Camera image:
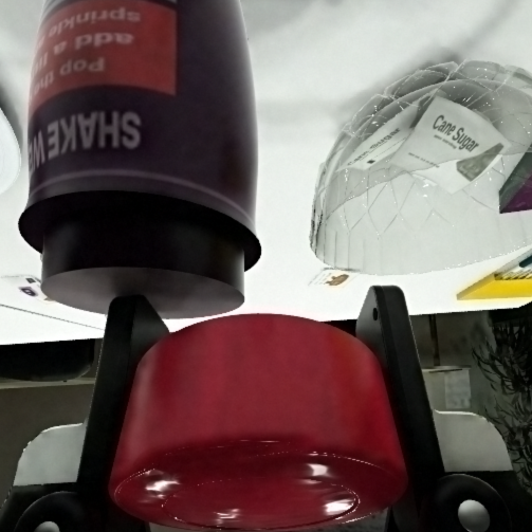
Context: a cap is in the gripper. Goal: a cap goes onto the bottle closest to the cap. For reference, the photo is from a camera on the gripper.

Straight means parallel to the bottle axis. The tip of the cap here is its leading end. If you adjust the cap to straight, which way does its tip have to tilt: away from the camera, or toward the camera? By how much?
Toward the camera, 30 degrees
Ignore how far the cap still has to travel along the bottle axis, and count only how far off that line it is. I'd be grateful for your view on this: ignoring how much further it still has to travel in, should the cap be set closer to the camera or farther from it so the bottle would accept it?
farther
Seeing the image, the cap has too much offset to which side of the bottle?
The right
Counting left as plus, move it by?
23 mm
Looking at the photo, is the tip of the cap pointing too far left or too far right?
It's pointing too far right.
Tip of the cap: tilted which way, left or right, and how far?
5° to the right
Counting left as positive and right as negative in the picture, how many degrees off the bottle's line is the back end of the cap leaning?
5°
